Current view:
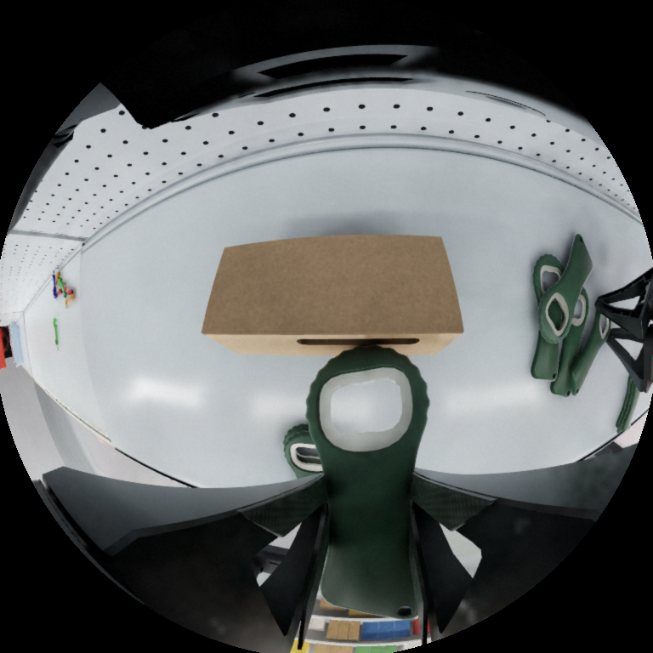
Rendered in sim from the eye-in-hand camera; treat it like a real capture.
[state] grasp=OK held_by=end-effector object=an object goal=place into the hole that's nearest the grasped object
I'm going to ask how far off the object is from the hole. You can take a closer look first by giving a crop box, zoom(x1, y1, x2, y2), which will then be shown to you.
zoom(180, 300, 530, 650)
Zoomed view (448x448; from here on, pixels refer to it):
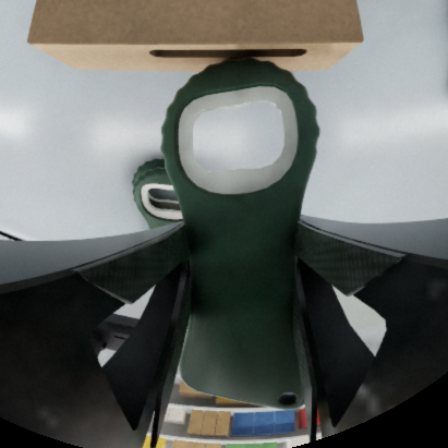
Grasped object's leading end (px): (229, 59)
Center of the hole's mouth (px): (228, 53)
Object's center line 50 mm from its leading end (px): (244, 229)
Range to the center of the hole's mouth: 8.7 cm
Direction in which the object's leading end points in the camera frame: [-0.03, -0.84, 0.55]

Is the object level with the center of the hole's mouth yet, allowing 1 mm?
Yes
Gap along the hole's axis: 0.6 mm
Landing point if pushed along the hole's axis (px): (229, 57)
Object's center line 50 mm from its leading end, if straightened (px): (225, 223)

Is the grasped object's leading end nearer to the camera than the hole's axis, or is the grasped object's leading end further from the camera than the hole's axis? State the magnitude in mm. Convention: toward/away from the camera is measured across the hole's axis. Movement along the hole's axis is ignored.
Further, 4.6 mm

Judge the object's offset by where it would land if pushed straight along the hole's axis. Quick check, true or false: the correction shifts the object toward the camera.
True

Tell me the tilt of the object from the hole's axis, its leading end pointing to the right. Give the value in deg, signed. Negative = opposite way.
-6

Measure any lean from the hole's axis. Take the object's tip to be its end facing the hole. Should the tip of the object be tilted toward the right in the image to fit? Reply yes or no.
yes

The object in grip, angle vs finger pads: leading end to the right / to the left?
Left

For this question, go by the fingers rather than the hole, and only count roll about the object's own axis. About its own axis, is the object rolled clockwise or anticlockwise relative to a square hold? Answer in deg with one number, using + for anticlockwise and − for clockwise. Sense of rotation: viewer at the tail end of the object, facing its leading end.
14

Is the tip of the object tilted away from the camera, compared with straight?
Yes

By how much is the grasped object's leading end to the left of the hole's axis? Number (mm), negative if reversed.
-0.3

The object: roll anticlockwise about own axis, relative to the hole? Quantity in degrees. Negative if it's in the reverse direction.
16

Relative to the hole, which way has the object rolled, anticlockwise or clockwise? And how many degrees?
Anticlockwise, 16°
